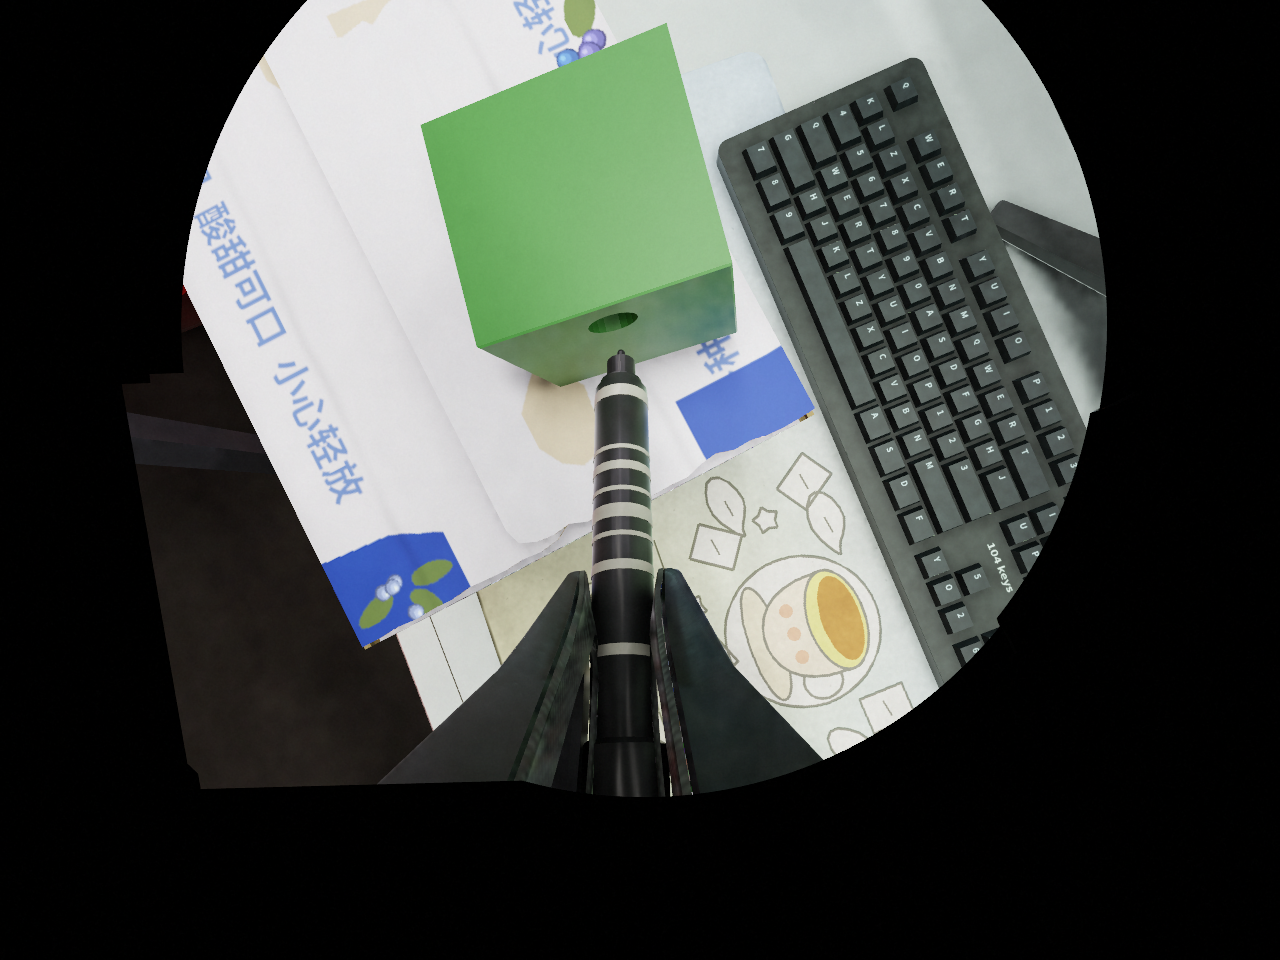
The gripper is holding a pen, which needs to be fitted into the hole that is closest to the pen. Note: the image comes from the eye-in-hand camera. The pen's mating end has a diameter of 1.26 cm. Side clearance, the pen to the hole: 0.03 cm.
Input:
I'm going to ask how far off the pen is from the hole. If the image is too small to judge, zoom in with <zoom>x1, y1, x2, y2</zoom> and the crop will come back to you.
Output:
<zoom>490, 250, 730, 490</zoom>
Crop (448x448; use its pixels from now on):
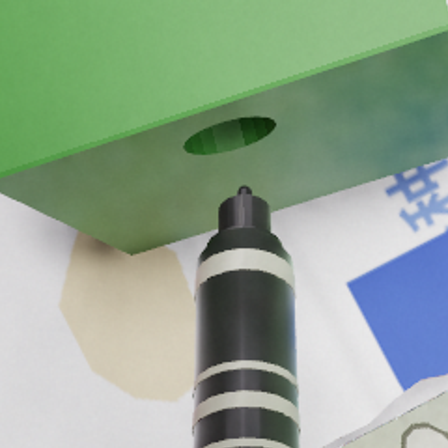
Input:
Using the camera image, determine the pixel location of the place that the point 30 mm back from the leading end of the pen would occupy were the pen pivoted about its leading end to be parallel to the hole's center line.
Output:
(302, 405)
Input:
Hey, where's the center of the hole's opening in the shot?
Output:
(229, 136)
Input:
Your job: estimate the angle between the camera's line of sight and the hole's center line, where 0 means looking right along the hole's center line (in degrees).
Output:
72 deg
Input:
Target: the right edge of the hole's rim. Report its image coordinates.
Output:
(276, 123)
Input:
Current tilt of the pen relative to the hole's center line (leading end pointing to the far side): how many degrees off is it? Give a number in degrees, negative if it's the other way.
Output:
+27
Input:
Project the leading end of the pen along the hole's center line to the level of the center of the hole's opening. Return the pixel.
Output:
(227, 120)
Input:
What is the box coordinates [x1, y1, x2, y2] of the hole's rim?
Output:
[183, 116, 275, 154]
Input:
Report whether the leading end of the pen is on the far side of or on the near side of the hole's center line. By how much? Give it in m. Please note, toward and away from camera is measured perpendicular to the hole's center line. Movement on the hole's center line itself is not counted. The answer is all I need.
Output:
near side, 0.0067 m
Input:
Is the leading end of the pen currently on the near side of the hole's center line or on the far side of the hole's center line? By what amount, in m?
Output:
near side, 0.0067 m
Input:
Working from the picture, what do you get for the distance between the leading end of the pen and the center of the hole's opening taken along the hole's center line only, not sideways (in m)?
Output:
0.0093 m
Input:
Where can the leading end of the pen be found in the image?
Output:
(244, 187)
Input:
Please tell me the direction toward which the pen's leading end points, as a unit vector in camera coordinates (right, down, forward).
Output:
[-0.02, -0.88, 0.48]
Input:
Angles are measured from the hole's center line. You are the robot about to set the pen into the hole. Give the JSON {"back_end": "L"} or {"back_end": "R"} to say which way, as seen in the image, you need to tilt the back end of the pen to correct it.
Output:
{"back_end": "R"}
